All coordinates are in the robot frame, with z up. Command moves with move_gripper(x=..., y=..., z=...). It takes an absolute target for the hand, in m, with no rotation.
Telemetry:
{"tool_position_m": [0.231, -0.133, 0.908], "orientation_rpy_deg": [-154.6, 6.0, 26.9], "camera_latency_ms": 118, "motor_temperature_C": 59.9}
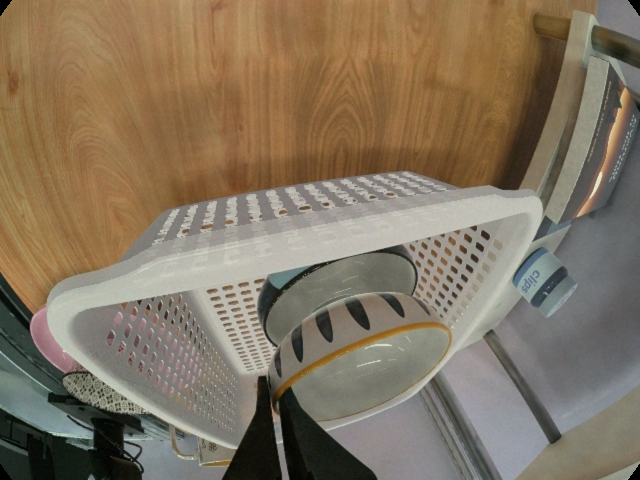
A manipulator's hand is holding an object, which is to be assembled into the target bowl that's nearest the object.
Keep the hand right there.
move_gripper(x=0.231, y=-0.133, z=0.908)
